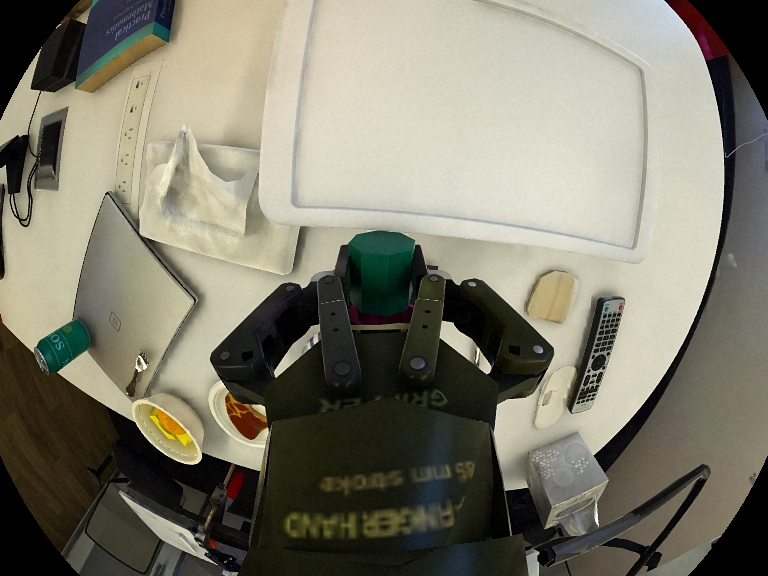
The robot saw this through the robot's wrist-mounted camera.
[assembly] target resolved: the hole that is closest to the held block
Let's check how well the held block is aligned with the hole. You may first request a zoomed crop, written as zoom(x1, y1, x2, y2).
zoom(300, 200, 450, 350)
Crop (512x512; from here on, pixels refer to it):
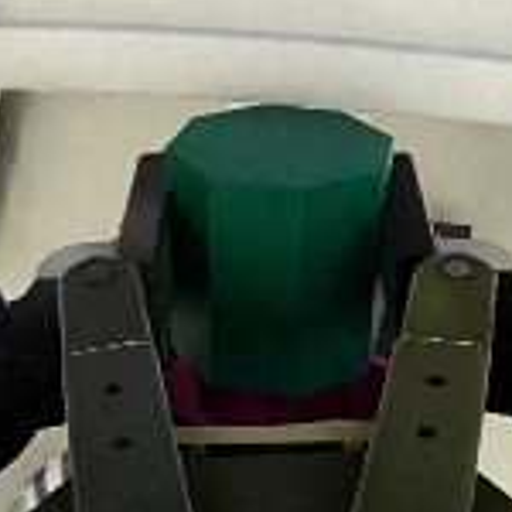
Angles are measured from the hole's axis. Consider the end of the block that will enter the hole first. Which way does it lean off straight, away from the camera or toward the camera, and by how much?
Away from the camera, 11.5°
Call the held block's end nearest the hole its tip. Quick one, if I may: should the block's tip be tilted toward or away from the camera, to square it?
Toward
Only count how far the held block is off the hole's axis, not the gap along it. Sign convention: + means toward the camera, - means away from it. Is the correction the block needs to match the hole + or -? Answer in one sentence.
The correction is +.
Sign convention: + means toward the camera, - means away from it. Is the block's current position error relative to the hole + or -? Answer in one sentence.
The error is -.
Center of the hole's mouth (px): [287, 383]
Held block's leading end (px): [277, 337]
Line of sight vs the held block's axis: 57.4°
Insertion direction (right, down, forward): [-0.02, 0.95, 0.32]
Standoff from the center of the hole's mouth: 7.8 mm
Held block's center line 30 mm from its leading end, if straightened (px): [280, 182]
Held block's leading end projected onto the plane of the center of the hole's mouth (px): [276, 374]
